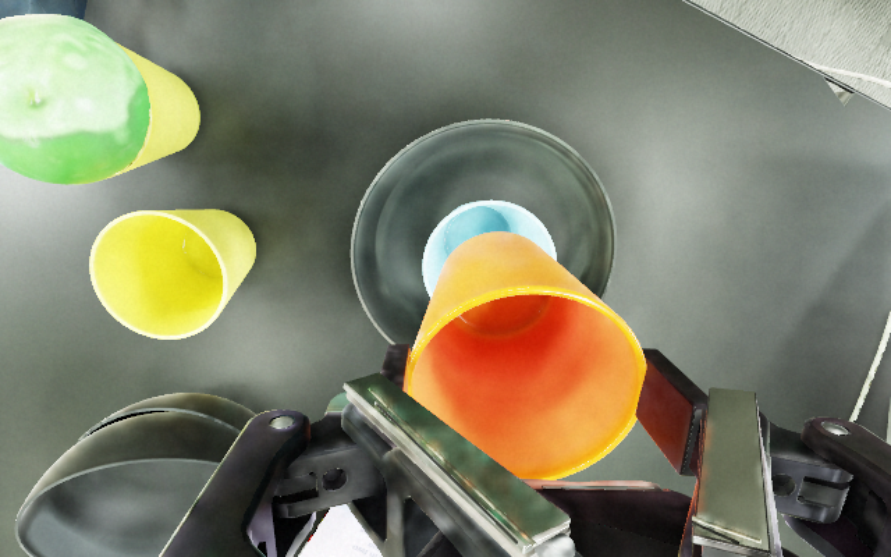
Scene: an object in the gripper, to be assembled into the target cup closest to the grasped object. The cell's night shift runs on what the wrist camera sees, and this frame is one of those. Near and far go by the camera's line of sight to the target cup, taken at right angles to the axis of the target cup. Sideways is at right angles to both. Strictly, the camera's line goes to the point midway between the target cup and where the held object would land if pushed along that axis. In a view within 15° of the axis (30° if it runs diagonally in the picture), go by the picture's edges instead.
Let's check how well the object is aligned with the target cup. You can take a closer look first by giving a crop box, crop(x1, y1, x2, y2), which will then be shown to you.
crop(270, 70, 630, 430)
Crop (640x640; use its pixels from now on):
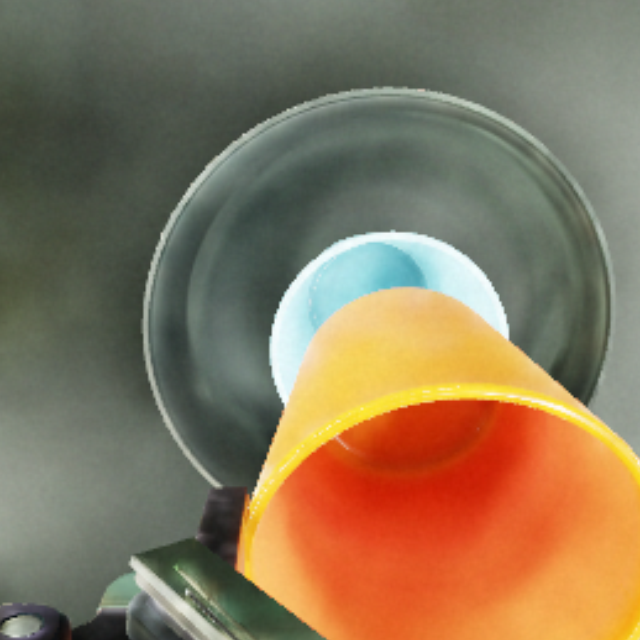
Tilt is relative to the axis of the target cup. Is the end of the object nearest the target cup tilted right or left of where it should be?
right
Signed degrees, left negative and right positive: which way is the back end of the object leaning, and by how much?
-3.8°
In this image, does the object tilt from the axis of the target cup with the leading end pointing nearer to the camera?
yes
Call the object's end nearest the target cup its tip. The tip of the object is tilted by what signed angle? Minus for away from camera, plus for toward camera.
+7.1°
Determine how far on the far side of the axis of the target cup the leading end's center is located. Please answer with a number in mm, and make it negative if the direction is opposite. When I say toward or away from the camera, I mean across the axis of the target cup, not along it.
-6.4
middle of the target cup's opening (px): (390, 352)
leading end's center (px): (401, 381)
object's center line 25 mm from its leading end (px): (413, 426)
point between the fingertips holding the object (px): (438, 518)
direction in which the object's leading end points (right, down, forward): [-0.01, -0.42, 0.91]
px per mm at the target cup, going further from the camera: 2.9
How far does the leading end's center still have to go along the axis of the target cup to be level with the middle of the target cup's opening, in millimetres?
Can't tell exactly from this far: roughly 32 to 61 mm. A closer look would settle it.
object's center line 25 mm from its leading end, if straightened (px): (414, 412)
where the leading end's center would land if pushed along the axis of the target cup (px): (382, 335)
